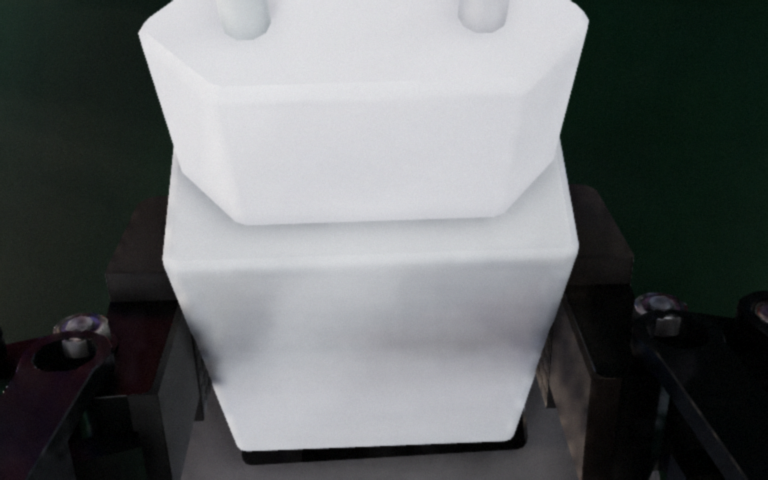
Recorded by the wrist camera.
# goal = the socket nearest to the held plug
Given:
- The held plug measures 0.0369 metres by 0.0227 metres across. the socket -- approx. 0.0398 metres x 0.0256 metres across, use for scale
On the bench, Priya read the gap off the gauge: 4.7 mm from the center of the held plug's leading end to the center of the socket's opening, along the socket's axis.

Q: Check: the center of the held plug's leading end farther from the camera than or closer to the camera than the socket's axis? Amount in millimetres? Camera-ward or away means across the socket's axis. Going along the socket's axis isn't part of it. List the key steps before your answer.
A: Leading end at x=373, y=369, socket at x=381, y=371
Gap along the axis ≈ 4.7 mm
Pushed straight in, it lands at x=378, y=382
Its miss has a component of 10.0 px closer to the camera
Scale that way ≈ 6.36 px/mm
Offset = 10.0 / 6.36 = 1.6 mm
Answer: Closer, 1.6 mm
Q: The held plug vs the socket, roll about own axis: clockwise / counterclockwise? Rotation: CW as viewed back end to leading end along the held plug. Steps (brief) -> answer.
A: Across its leading end, its midline runs from x=239, y=374 to x=505, y=364
Matched to the socket, that would run from x=240, y=370 to x=506, y=367
So it's rolled about 2° counterclockwise
Answer: Counterclockwise
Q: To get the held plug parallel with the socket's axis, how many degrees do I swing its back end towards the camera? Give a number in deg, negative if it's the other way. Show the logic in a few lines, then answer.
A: Leading end at x=373, y=369
50 mm back along its center line: x=367, y=149
If it were straight, that would be at x=288, y=148
The difference has a component of 24.4 px closer to the camera
At about 8.36 px/mm, that's 24.4 / 8.36 = 2.9 mm
Its back end leans asin(2.9 / 50) = 3° that way, so its leading end points farther from the camera
Answer: -3
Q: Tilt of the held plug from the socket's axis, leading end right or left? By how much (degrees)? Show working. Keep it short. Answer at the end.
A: Leading end at x=373, y=369
50 mm back along its center line: x=367, y=149
If it were straight, that would be at x=288, y=148
The difference has a component of 73.5 px right
At about 10.78 px/mm, that's 73.5 / 10.78 = 6.8 mm
Its back end leans asin(6.8 / 50) = 8° that way, so its leading end points left
Answer: Left, 8 degrees
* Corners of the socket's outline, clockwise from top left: x=252, y=303, x=512, y=282, x=529, y=448, x=240, y=465
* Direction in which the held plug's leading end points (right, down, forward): [0.00, 0.53, 0.85]
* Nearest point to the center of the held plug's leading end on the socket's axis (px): x=376, y=357
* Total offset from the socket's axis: 1.8 mm
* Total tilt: 9 degrees
